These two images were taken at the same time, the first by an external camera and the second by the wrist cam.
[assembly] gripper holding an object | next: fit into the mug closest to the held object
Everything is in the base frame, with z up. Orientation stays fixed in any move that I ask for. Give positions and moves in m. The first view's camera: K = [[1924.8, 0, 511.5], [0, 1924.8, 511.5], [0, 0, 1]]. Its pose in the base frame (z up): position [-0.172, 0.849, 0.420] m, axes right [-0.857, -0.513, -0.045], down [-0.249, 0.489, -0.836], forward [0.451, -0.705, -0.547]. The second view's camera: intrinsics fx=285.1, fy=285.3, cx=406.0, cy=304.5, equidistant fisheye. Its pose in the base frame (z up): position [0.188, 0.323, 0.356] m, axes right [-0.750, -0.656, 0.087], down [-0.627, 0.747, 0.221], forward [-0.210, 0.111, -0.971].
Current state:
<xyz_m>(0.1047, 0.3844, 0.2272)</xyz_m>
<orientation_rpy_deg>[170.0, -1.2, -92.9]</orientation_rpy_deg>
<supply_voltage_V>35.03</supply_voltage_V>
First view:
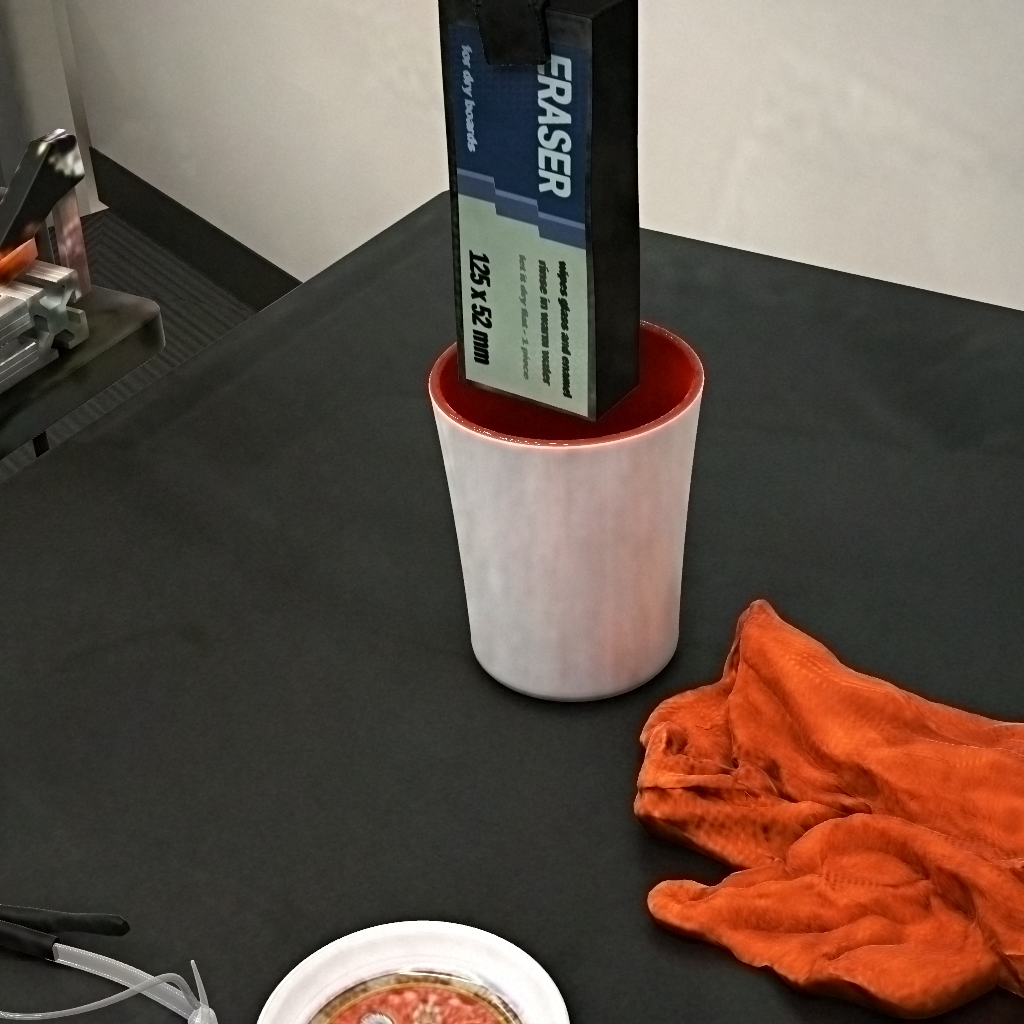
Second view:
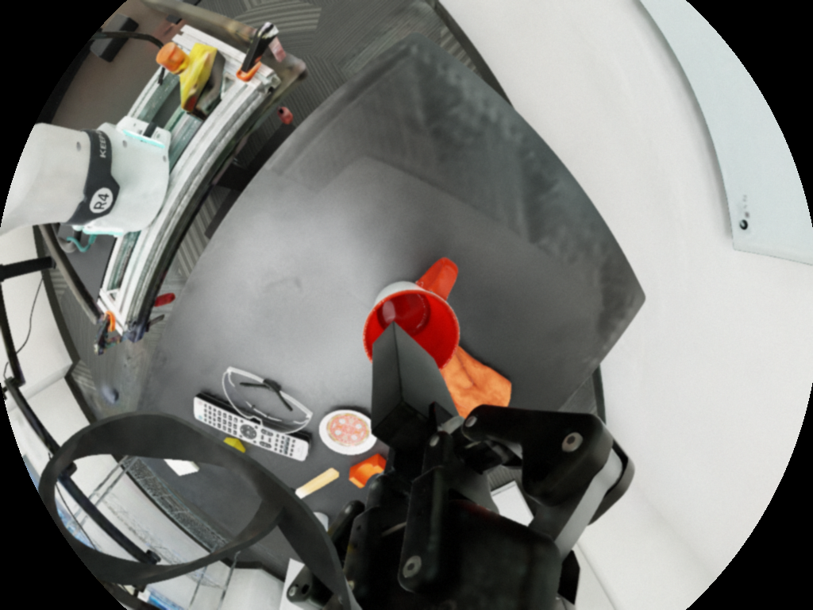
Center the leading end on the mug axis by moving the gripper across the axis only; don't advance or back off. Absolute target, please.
(0.1057, 0.3711, 0.2272)
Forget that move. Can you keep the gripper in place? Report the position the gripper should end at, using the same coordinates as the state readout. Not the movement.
(0.1047, 0.3844, 0.2272)
